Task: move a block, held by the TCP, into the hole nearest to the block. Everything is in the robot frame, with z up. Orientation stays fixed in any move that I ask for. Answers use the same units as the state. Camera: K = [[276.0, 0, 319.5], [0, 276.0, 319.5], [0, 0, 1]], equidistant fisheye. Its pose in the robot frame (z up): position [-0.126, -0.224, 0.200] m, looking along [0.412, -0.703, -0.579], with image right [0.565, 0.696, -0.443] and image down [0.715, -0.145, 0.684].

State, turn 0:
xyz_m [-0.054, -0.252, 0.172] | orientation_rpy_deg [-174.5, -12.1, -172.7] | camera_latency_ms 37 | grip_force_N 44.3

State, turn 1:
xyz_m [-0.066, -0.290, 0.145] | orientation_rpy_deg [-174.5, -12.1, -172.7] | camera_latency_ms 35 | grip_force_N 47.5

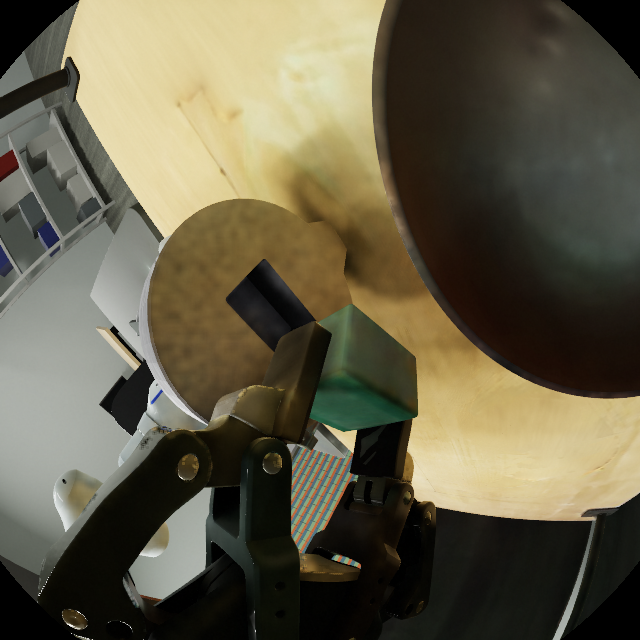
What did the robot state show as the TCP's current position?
[-0.066, -0.290, 0.145]
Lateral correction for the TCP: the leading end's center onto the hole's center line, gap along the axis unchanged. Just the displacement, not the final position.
[-0.026, 0.000, -0.023]
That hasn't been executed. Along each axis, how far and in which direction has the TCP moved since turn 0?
[-0.012, -0.038, -0.027]
